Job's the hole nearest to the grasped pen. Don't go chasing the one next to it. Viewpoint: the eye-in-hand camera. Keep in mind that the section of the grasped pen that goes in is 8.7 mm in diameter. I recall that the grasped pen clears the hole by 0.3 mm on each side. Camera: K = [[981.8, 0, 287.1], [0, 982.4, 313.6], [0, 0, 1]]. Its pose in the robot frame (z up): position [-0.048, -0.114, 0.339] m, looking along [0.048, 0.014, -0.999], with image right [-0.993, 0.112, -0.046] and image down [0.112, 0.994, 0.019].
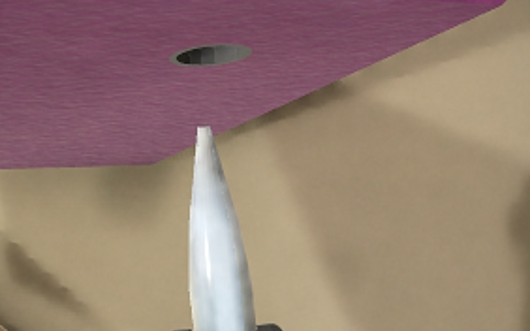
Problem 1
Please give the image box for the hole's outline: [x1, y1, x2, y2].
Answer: [176, 45, 244, 64]
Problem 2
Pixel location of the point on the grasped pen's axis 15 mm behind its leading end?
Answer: (215, 236)
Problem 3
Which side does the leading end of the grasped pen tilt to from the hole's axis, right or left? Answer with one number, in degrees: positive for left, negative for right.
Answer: -1
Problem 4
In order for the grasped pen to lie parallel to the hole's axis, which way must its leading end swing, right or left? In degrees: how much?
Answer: 1 degree left
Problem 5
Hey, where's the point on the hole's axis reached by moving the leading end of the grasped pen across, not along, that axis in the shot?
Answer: (218, 128)
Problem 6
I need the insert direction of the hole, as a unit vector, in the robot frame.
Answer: [0.00, -1.00, 0.00]
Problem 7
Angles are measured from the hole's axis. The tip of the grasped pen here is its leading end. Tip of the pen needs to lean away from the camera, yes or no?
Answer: Yes
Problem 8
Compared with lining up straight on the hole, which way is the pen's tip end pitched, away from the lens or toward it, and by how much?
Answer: Toward the lens, 16°
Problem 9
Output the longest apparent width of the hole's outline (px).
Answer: 69
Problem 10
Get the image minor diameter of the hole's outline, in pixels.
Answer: 18
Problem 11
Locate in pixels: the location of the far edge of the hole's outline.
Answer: (211, 64)
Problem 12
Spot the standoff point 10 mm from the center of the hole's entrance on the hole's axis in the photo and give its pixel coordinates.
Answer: (218, 129)
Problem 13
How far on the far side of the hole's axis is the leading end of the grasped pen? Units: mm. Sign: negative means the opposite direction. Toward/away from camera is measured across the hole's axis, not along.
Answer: -2.1
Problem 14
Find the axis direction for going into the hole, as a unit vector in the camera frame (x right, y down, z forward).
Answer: [-0.11, -0.99, -0.01]
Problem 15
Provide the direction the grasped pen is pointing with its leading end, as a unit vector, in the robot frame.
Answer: [-0.04, -0.96, 0.27]
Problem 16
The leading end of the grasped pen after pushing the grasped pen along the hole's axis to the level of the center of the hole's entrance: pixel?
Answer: (195, 53)
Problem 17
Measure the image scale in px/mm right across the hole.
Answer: 7.4
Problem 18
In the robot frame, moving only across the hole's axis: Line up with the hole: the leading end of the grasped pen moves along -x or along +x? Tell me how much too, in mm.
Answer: 1.8 mm -x
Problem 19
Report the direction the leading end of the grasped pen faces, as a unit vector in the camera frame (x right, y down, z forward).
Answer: [-0.08, -0.96, -0.28]
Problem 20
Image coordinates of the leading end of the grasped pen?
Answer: (203, 126)
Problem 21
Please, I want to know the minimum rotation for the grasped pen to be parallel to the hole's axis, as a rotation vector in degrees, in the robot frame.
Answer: [15, 0, 2]
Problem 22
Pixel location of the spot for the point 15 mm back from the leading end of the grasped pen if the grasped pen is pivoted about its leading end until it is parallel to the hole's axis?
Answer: (216, 238)
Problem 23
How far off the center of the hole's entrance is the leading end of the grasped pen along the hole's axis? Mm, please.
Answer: 9.9 mm
